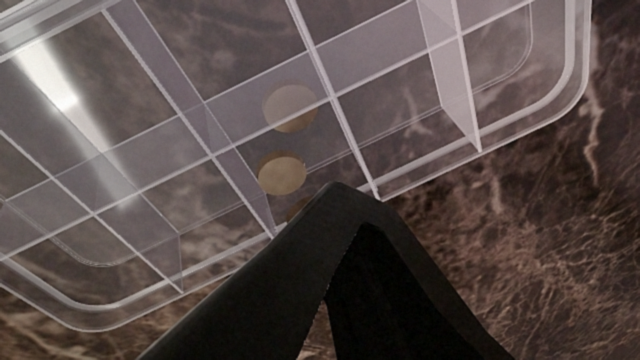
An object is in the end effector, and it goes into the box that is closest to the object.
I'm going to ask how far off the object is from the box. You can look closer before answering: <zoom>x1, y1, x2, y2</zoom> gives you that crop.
<zoom>170, 50, 480, 360</zoom>
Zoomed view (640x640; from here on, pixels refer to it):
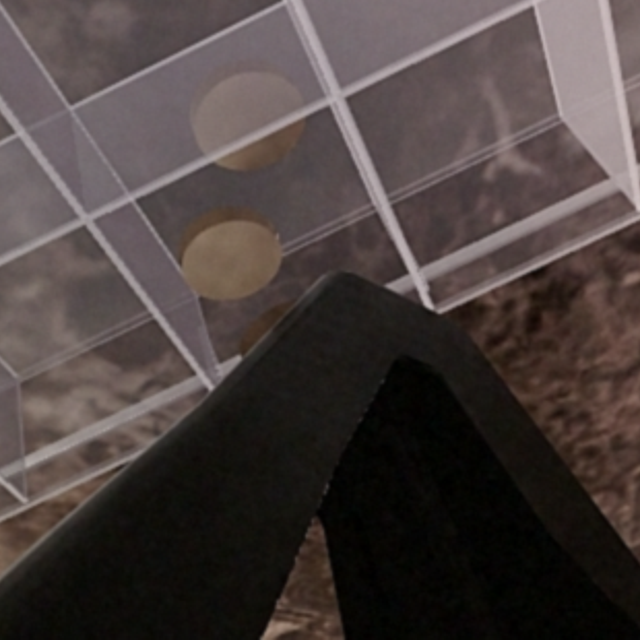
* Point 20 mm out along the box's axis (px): (332, 420)
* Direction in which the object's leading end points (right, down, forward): [-0.26, -0.69, 0.68]

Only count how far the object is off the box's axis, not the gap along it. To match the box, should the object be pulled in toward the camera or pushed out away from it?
Pulled in
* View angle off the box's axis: 42 degrees
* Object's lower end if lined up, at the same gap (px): (282, 287)
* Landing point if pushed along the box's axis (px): (288, 311)
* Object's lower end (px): (294, 328)

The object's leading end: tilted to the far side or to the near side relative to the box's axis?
Near side
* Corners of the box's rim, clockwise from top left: (93, 220), (336, 101), (428, 311), (229, 405)
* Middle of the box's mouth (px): (276, 270)
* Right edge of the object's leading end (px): (349, 308)
